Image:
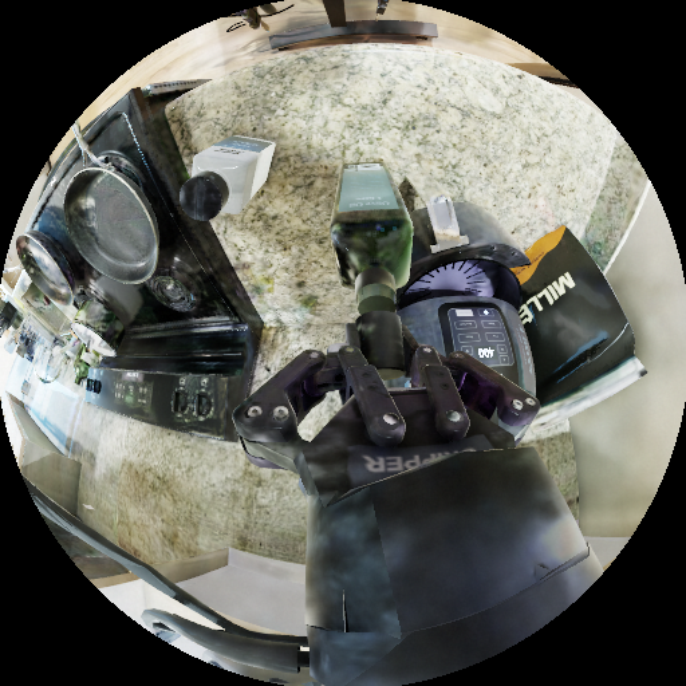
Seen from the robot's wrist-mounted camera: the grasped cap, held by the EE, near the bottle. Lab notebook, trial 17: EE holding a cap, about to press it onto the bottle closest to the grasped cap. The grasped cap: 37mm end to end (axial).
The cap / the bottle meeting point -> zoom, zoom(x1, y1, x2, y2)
zoom(320, 260, 460, 400)
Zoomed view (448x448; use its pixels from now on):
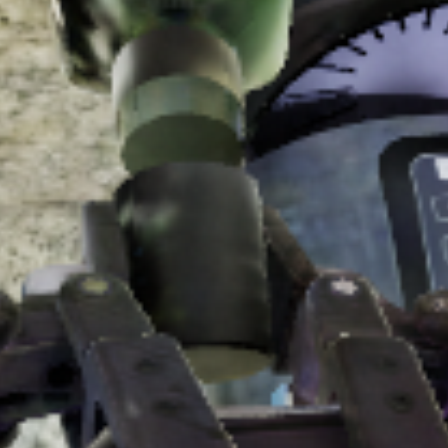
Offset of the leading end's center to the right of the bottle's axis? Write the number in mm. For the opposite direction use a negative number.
0.2
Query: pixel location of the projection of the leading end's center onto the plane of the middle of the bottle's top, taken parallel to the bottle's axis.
(182, 150)
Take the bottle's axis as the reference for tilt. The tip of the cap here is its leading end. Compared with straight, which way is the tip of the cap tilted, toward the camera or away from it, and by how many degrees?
Toward the camera, 11°
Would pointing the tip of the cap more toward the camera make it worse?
Yes
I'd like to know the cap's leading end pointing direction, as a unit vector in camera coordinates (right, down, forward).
[0.00, -0.92, 0.38]
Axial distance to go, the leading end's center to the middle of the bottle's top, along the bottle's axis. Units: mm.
13.3 mm
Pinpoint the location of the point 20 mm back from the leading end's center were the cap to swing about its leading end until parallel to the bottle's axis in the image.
(190, 276)
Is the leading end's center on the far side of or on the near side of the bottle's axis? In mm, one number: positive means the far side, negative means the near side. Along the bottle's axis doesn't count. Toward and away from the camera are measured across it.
-1.6
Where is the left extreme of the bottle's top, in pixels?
(120, 159)
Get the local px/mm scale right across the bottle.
4.5
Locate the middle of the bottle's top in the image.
(182, 155)
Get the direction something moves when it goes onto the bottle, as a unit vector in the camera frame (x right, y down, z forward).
[0.04, -0.84, 0.54]
